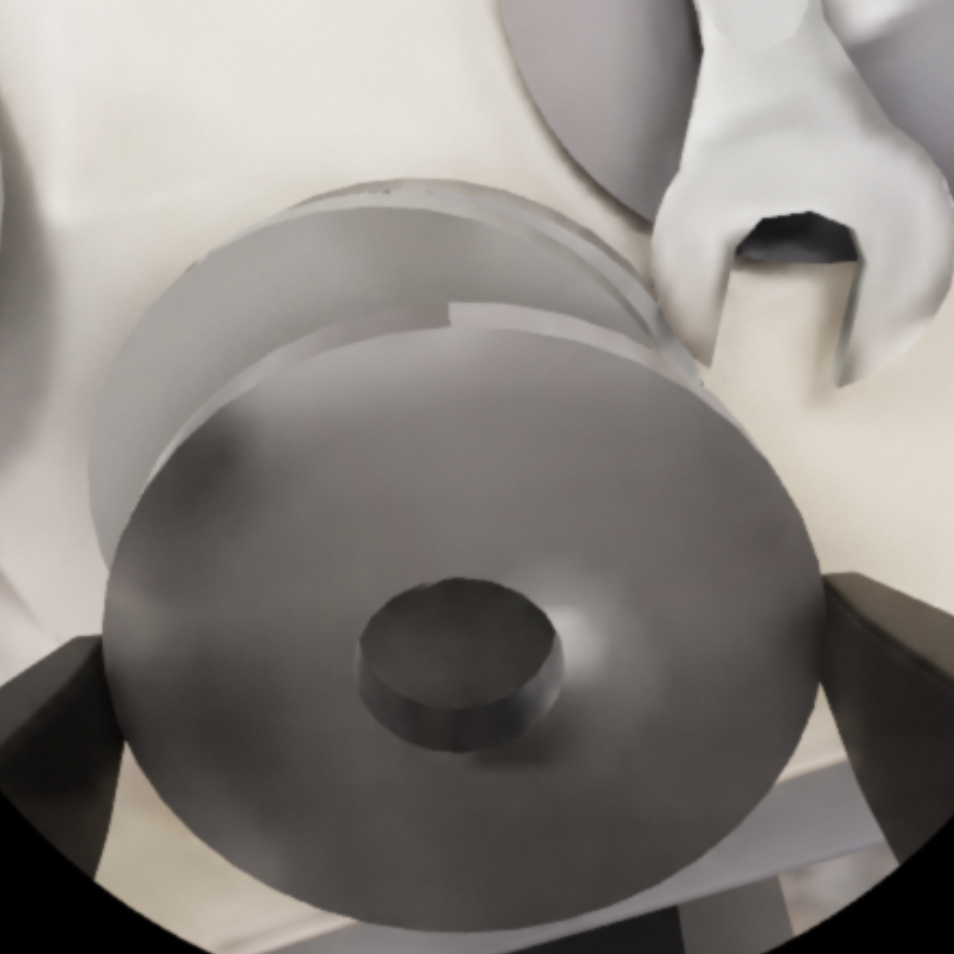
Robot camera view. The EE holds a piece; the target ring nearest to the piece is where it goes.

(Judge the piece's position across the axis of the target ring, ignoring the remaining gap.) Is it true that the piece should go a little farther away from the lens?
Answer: No
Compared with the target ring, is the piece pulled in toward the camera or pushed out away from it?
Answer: Pushed out
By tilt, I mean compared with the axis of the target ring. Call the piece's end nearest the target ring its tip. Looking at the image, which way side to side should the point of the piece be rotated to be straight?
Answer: Right
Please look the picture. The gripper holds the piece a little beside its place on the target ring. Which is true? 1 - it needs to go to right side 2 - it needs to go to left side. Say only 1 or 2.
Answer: 2
